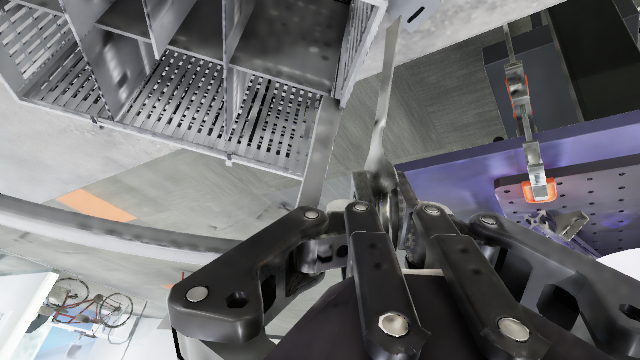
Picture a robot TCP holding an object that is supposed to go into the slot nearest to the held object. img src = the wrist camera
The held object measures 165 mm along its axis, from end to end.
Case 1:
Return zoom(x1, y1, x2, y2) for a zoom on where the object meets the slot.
zoom(340, 0, 440, 100)
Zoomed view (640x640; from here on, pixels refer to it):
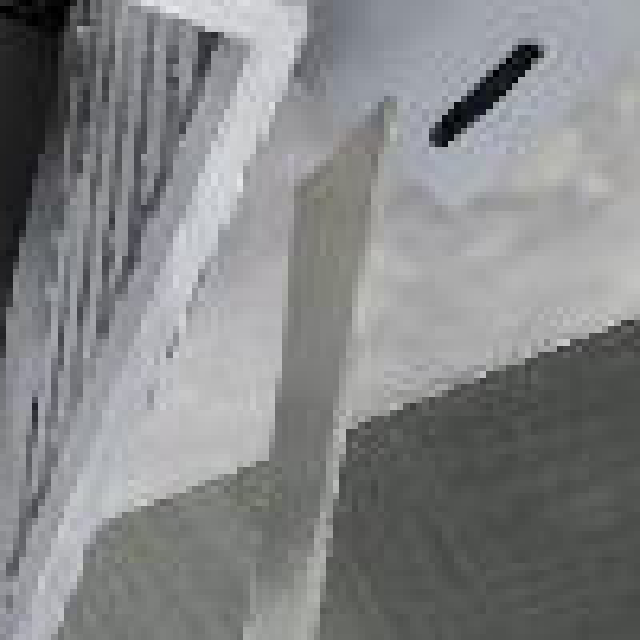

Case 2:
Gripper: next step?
Move the object 1.41 cm right and 0.46 cm away from the camera. Then guide it straight in.
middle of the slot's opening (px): [484, 95]
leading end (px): [346, 145]
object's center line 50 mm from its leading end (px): [320, 469]
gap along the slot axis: 1.59 cm
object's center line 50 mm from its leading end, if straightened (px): [315, 458]
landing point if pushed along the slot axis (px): [354, 60]
